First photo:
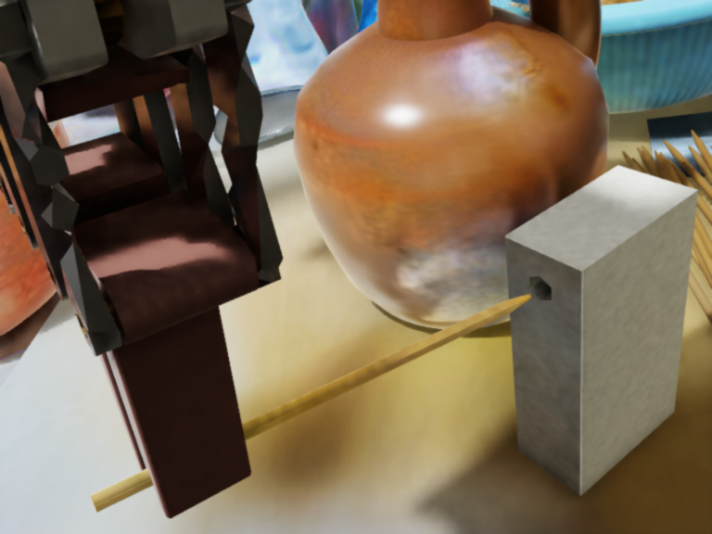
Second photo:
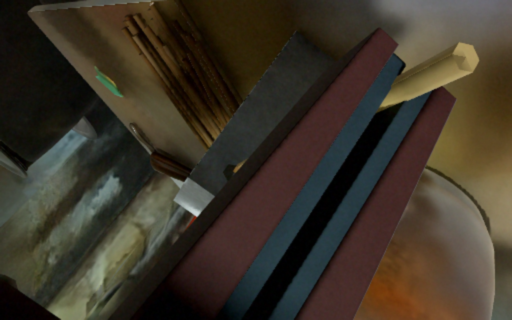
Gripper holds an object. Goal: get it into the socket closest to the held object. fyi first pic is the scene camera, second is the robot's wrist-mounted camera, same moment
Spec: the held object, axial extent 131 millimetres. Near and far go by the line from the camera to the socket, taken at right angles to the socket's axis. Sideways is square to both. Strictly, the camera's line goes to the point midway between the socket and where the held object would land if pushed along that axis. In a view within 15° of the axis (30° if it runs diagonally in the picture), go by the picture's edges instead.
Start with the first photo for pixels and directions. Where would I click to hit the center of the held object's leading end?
[529, 296]
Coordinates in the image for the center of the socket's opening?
[540, 288]
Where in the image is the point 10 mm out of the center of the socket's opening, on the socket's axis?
[517, 304]
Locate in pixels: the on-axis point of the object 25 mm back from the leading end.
[465, 326]
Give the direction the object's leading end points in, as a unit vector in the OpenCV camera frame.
[0.83, -0.32, 0.45]
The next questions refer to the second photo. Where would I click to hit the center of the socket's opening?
[233, 173]
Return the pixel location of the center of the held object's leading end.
[234, 171]
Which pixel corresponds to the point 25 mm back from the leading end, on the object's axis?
[249, 163]
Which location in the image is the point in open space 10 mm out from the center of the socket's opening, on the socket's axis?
[239, 168]
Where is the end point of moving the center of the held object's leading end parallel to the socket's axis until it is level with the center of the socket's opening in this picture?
[231, 174]
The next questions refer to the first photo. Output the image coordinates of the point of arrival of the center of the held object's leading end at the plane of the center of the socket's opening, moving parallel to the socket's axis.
[541, 287]
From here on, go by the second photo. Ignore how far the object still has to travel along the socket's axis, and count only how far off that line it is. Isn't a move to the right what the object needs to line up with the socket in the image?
Yes
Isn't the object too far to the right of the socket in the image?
No
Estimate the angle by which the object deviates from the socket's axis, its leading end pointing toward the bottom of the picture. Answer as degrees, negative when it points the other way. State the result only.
-8
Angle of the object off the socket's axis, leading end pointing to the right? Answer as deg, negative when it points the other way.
1
